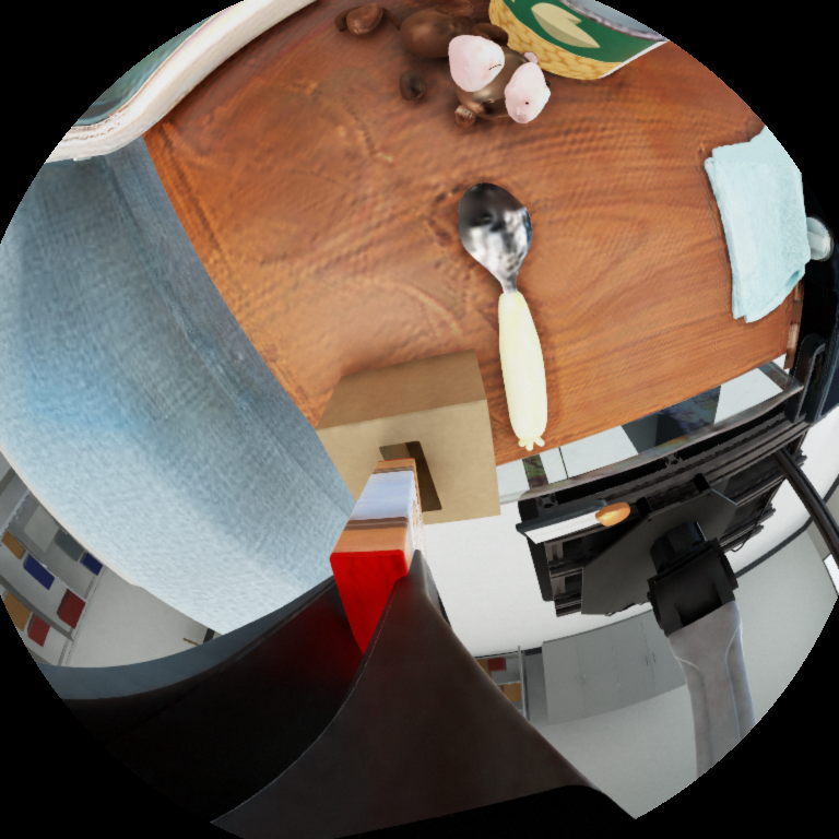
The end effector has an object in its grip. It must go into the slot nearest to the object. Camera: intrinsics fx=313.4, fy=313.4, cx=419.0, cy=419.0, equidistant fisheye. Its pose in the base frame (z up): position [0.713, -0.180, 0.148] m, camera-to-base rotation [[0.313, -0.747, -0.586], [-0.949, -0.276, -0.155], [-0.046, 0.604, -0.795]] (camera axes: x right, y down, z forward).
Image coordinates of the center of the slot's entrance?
(413, 481)

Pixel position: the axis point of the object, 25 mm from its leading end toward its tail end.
(398, 536)

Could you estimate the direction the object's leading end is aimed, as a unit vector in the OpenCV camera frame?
[0.02, -0.15, 0.99]

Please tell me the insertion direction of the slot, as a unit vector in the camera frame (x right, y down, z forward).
[0.05, -0.60, 0.80]

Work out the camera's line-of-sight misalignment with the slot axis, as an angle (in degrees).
48.7°

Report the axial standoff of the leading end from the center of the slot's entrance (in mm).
14.0 mm

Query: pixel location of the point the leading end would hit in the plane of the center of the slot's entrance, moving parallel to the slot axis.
(405, 485)

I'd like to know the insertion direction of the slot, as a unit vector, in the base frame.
[0.00, 0.00, -1.00]

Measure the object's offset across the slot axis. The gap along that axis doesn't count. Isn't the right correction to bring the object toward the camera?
Yes

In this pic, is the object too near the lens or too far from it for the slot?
Too far

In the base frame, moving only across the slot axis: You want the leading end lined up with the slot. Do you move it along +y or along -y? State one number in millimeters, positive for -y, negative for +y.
2.8

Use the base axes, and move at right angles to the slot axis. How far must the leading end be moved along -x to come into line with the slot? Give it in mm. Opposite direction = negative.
-4.2

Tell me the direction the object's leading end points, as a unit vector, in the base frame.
[-0.46, -0.13, -0.88]

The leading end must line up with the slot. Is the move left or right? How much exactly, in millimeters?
right, 3.7 mm

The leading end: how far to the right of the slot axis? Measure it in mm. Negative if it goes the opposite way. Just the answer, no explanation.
-3.7

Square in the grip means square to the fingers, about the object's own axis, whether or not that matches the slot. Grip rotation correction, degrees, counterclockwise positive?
+9.2°

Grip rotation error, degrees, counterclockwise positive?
-9.2°

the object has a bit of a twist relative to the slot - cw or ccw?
cw

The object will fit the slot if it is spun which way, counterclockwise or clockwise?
counterclockwise

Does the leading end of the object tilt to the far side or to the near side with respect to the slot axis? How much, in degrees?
far side, 28.5°
